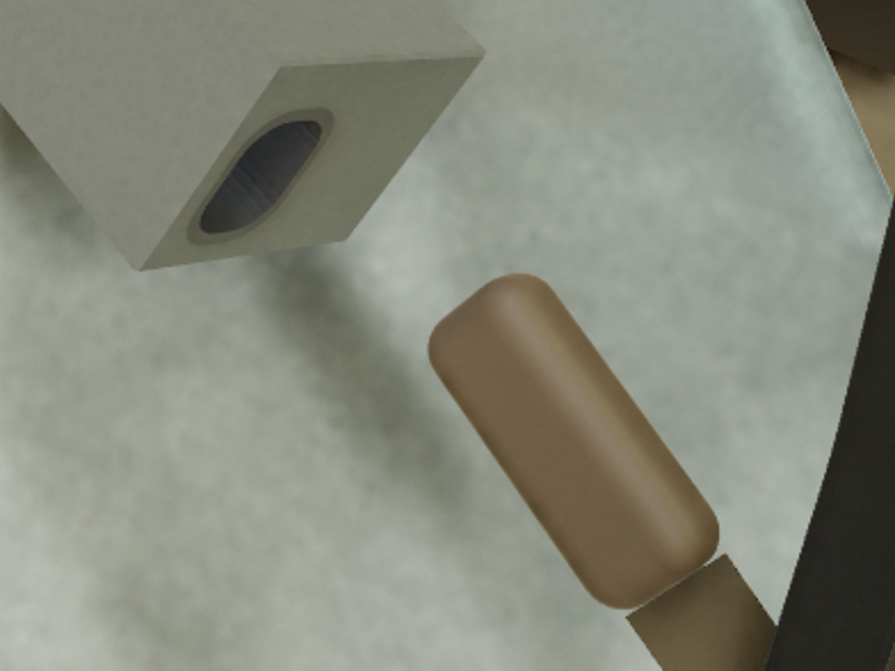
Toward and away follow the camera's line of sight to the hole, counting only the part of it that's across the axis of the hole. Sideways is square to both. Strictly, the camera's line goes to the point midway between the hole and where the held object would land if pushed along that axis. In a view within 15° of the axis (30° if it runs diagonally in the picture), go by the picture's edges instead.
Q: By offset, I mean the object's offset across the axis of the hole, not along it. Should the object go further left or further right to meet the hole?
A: left
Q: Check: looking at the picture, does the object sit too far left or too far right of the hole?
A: Too far right
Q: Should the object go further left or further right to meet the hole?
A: left
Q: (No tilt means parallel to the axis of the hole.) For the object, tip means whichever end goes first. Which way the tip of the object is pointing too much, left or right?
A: It points too much to the right.
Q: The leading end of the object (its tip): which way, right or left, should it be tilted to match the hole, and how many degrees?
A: Left, 6°
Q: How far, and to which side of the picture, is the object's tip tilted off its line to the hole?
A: 6° to the right
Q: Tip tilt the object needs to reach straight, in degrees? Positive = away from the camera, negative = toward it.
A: +11°
